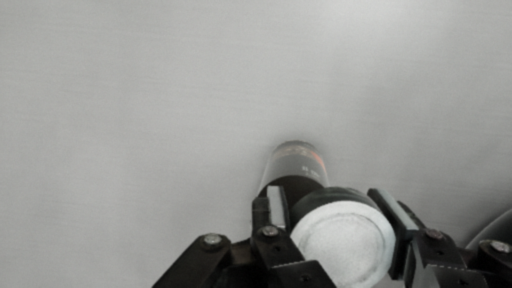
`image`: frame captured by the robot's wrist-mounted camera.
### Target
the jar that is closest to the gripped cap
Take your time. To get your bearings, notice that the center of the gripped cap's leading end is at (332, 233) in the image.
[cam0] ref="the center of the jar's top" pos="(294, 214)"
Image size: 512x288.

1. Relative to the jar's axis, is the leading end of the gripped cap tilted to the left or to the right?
left
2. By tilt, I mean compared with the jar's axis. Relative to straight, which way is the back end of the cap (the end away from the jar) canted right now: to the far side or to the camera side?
Far side
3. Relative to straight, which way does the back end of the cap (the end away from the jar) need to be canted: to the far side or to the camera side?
Camera side
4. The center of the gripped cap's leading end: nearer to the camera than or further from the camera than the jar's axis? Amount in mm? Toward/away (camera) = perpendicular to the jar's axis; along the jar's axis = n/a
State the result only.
5 mm nearer
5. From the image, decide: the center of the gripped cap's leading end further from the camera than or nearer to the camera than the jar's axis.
nearer
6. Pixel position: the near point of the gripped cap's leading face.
(330, 186)
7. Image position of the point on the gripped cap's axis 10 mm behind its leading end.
(339, 247)
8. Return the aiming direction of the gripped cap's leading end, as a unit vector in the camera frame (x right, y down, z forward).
[-0.04, -0.32, 0.95]
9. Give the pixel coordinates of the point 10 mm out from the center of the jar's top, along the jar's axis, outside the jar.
(294, 223)
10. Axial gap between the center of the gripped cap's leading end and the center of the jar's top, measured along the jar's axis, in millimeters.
33 mm
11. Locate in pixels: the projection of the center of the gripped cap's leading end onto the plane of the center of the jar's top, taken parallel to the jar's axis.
(326, 203)
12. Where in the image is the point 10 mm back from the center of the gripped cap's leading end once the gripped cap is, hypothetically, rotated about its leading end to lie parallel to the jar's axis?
(335, 244)
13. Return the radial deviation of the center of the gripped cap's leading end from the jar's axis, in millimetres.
17
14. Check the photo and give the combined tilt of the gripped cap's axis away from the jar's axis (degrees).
11
